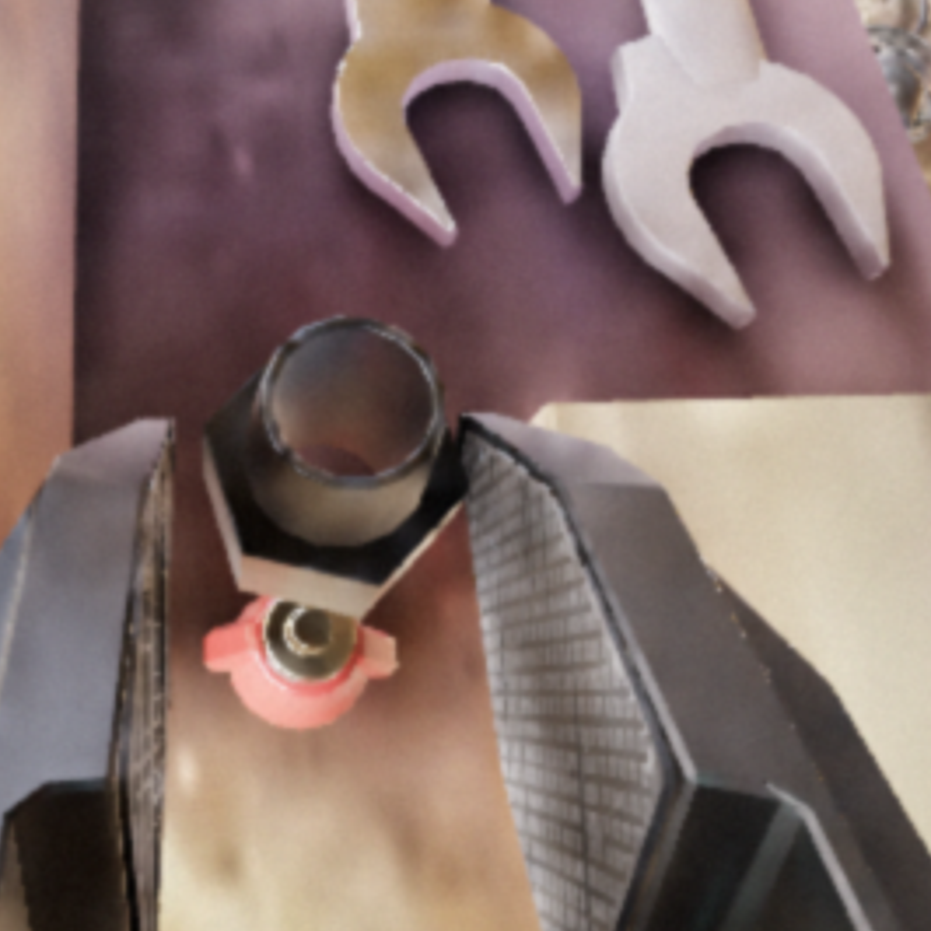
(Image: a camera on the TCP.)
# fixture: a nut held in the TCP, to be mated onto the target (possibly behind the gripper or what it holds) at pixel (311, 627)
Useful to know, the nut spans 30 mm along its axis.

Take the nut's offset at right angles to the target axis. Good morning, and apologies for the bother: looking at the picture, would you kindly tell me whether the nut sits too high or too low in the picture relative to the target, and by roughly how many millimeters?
Too high, by 10.4 mm
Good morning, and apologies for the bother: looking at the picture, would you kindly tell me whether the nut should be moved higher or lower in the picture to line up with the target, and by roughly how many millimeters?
Lower, by 10.4 mm
